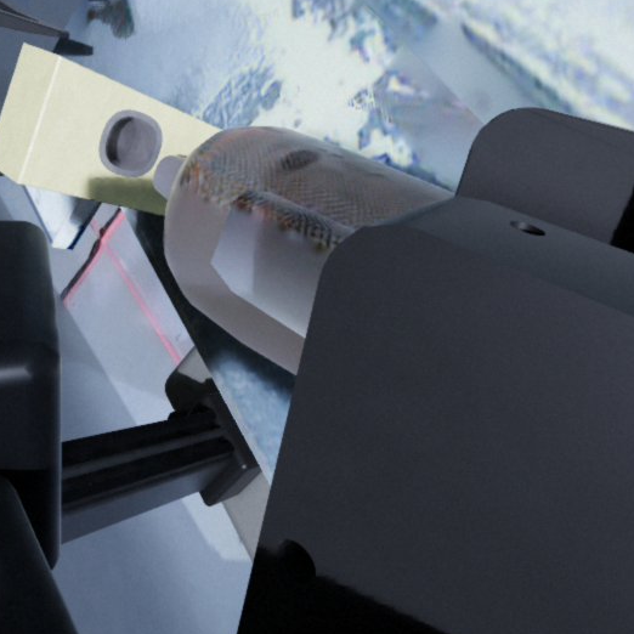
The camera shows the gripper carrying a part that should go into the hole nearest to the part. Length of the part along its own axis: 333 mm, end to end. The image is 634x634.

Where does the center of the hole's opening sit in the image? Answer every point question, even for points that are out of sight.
[132, 144]
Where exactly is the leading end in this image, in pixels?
[171, 175]
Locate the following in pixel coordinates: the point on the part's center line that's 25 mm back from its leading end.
[212, 196]
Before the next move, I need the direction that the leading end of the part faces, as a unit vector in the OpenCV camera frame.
[-0.77, -0.39, 0.51]
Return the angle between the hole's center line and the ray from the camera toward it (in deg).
34
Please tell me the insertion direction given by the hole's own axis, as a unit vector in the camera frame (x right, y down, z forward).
[-0.76, -0.38, 0.52]
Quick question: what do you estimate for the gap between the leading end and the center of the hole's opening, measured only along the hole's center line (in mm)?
16.0
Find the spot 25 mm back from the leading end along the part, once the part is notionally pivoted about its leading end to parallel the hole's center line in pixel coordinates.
[211, 195]
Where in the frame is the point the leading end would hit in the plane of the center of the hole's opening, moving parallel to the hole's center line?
[148, 164]
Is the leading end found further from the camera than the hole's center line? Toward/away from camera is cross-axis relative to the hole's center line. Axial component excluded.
yes
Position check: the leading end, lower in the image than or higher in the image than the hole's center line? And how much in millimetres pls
4.2 mm lower
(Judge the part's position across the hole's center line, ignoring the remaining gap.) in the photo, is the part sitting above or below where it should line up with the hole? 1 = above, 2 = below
2
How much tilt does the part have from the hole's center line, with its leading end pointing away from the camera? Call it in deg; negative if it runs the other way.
-1
